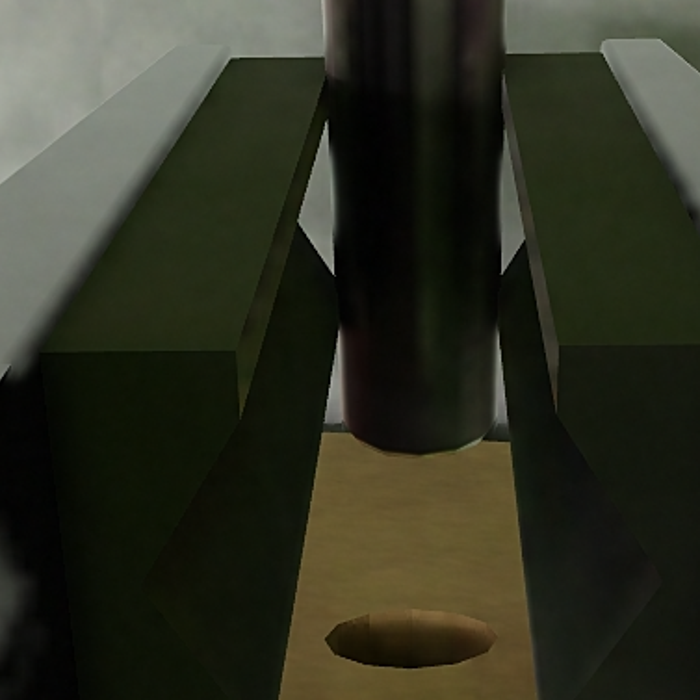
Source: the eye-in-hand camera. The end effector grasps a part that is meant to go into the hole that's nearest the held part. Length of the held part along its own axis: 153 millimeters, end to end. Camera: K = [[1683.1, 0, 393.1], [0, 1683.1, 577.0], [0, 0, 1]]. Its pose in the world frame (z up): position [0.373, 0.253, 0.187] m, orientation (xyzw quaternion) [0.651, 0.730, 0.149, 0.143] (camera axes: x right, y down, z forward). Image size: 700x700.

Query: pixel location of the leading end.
(419,431)
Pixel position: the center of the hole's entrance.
(411,638)
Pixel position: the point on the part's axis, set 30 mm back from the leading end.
(415,75)
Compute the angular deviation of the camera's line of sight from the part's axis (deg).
56°
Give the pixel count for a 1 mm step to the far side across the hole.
5.1
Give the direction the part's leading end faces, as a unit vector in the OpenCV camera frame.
[0.02, 0.78, 0.62]
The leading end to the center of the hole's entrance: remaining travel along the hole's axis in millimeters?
17.9 mm
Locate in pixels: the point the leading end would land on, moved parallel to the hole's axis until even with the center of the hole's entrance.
(421,629)
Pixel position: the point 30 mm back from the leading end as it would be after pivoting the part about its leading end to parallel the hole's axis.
(415,48)
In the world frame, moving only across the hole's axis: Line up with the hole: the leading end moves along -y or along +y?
-y
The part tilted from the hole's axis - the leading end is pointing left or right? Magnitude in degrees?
0°
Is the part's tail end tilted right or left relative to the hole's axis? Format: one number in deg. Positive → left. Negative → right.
0
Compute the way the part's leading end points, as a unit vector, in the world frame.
[0.96, 0.12, -0.26]
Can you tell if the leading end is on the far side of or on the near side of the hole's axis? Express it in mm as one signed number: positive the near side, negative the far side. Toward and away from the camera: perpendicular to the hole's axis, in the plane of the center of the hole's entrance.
-1.7
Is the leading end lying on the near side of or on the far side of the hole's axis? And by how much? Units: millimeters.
Far side, 1.7 mm
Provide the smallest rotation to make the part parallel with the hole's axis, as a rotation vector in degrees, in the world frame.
[2, -15, 0]
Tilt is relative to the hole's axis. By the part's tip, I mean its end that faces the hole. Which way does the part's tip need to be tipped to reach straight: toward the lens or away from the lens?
Toward the lens, by 15°.
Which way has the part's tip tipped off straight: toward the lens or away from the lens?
Away from the lens, by 15°.
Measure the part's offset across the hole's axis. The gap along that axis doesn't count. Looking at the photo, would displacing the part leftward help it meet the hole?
Yes
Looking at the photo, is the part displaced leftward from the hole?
No
